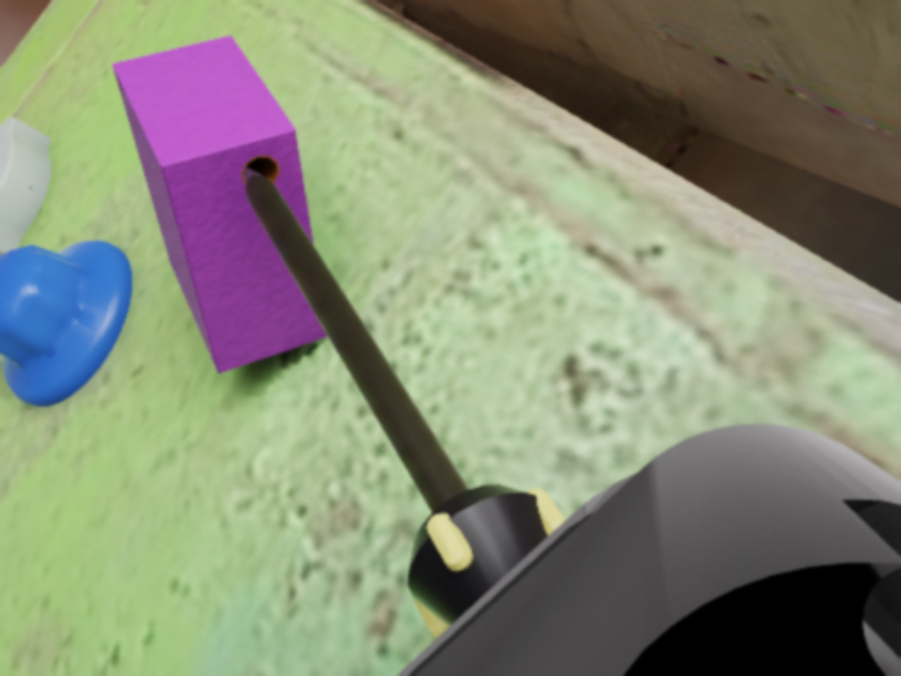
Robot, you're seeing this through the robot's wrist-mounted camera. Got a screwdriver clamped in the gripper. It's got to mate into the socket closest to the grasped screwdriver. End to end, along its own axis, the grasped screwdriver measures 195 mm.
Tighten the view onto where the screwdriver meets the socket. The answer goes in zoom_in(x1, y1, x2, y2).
zoom_in(160, 100, 340, 280)
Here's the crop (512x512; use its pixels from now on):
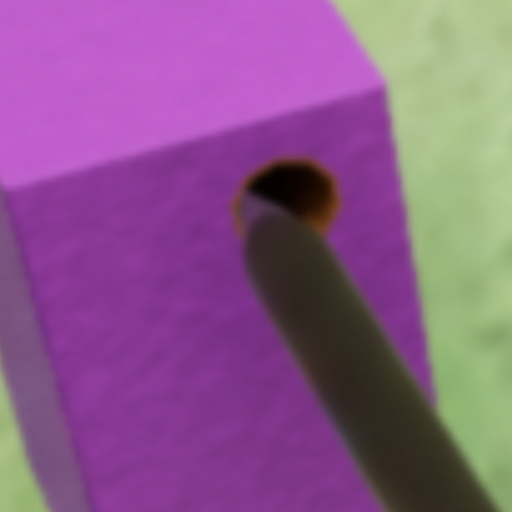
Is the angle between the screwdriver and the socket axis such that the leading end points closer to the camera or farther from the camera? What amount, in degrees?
0.9° farther
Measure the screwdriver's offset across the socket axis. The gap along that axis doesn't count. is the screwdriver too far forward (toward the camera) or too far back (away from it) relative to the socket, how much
too far forward, 8.1 mm
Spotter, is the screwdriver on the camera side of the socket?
Yes
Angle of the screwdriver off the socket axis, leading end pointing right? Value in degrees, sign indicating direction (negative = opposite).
-0.6
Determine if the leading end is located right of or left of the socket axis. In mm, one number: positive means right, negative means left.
-2.0
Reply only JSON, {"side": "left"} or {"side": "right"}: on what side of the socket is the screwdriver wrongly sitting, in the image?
{"side": "left"}
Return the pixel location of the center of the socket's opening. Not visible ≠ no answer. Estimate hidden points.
(286, 205)
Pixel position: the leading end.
(241, 187)
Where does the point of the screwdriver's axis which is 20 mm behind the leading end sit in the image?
(334, 339)
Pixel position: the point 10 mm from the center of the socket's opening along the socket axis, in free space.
(330, 278)
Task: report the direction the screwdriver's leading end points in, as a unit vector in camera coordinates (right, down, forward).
[-0.44, -0.60, 0.67]
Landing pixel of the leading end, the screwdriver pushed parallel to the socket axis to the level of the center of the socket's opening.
(212, 137)
